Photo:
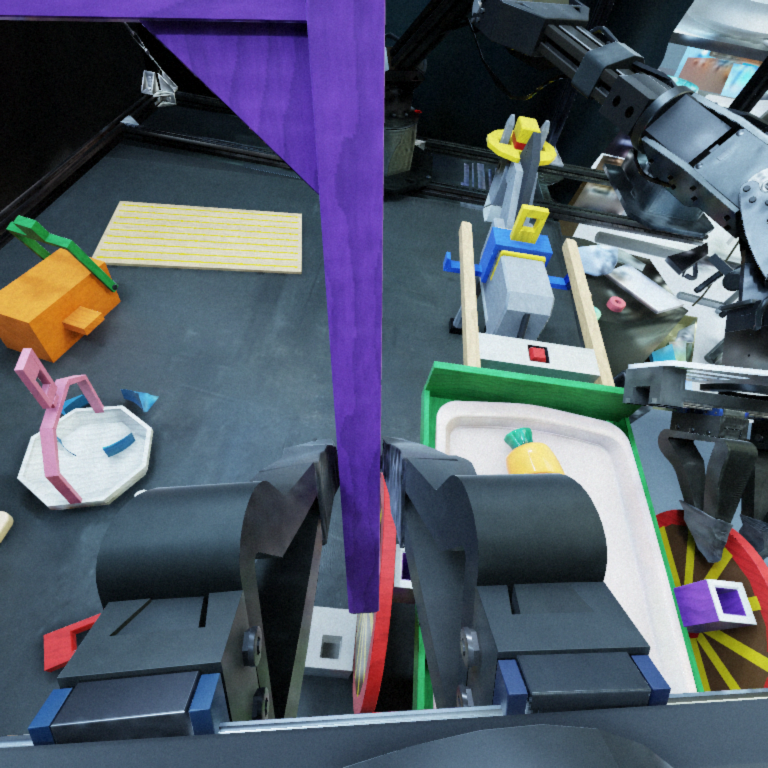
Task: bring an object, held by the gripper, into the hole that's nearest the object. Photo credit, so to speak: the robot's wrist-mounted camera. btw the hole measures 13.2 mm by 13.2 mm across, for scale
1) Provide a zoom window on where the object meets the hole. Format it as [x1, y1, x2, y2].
[280, 540, 450, 710]
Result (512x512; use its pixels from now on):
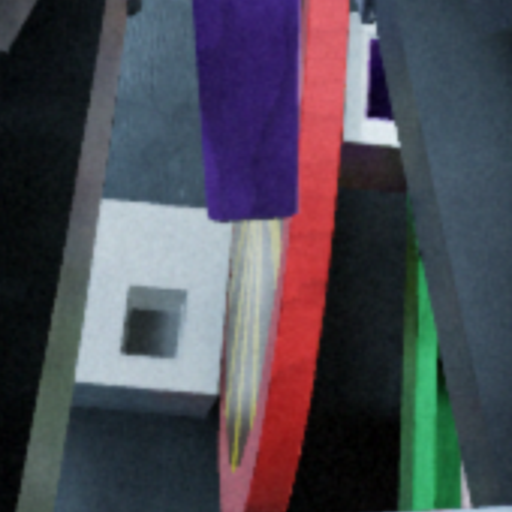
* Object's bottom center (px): (252, 188)
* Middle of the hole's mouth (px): (154, 321)
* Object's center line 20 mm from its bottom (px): (249, 108)
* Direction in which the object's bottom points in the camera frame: [-0.01, 0.80, 0.60]
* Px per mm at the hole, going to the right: 4.6
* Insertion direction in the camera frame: [-0.14, 0.63, 0.76]
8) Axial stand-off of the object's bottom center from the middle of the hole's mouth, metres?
Hard to tell from nearly end-on: roughly 0.1250 to 0.1600 m. A look from the side would settle it.
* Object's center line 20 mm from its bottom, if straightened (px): (269, 146)
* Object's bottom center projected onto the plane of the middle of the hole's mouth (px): (184, 352)
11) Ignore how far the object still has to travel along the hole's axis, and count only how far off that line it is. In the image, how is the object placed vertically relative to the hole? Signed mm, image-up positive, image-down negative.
-5.5 mm
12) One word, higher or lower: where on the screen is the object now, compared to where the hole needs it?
lower
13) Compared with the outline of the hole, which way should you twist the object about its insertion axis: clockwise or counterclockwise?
Twist it clockwise.
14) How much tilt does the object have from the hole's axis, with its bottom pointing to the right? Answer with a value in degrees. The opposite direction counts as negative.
+7
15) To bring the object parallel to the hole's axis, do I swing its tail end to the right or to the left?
Right
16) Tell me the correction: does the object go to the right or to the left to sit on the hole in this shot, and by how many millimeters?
To the left, 6.8 millimeters
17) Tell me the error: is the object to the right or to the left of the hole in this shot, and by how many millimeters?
To the right, 6.8 millimeters
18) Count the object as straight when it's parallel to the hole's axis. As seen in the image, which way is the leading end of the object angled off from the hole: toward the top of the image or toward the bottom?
bottom
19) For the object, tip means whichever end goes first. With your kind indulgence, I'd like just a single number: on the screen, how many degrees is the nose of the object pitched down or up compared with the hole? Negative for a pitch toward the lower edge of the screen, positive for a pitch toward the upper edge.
-14°
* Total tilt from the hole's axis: 16°
